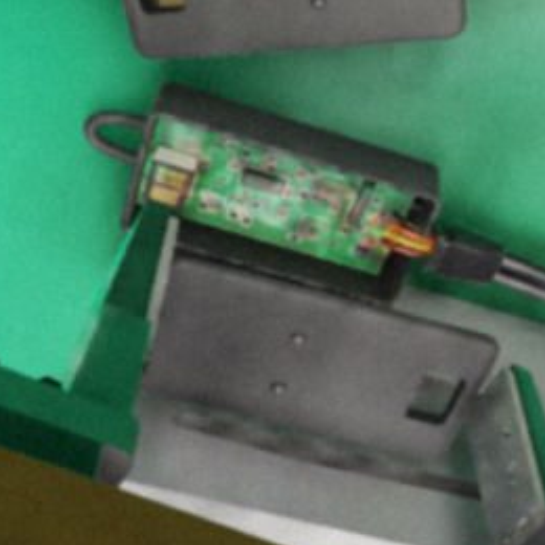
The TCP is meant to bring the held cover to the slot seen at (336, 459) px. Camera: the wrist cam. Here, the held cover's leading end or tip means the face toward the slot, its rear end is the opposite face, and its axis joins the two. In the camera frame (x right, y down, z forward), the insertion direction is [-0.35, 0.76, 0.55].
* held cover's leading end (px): (287, 425)
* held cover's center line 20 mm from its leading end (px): (317, 356)
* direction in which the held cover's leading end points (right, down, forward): [-0.35, 0.79, 0.51]
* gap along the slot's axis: 2.6 mm
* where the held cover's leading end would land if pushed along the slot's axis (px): (283, 433)
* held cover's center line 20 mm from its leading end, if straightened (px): (316, 359)
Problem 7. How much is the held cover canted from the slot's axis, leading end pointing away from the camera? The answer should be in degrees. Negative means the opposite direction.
-3
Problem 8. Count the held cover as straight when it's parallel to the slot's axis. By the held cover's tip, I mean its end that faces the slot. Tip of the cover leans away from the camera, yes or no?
No
